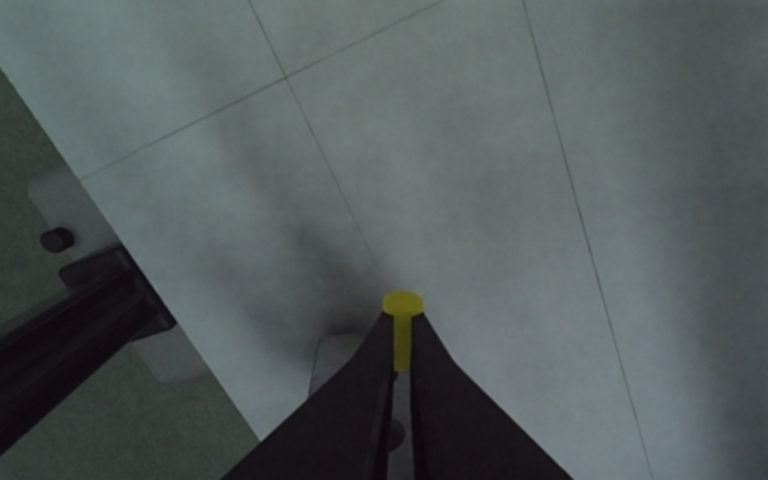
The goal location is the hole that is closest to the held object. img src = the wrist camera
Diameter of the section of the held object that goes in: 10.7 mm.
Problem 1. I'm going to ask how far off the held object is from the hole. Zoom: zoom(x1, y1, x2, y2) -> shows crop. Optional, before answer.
zoom(270, 220, 530, 480)
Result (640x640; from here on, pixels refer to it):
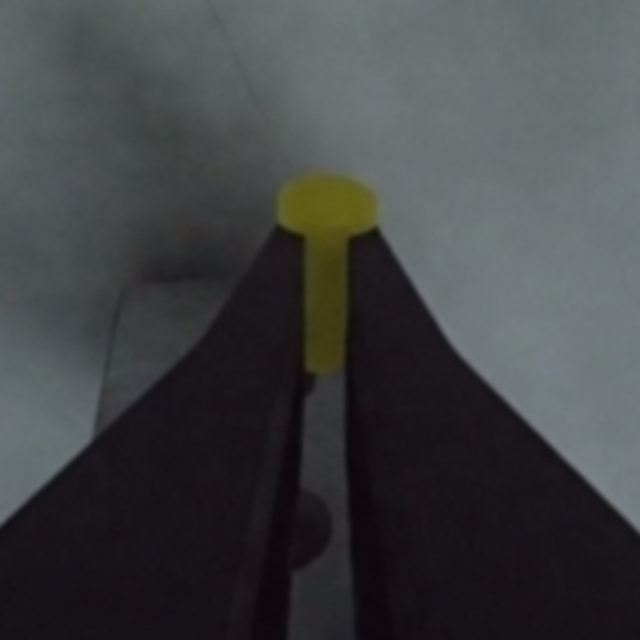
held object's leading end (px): [317, 362]
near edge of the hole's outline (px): [282, 572]
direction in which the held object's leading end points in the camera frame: [-0.04, 0.92, 0.39]
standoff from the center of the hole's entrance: 29 mm
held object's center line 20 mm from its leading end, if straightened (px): [306, 223]
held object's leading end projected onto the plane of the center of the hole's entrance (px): [330, 538]

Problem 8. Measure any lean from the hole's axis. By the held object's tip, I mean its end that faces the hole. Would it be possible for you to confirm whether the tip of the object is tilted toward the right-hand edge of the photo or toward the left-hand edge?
It is tilted toward the left-hand edge.

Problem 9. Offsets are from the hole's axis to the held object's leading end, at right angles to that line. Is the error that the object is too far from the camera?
No

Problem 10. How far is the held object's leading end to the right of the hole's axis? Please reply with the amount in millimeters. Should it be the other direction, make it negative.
+7

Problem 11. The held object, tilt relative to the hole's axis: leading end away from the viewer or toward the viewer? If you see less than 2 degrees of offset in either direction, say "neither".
away
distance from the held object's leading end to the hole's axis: 7 mm
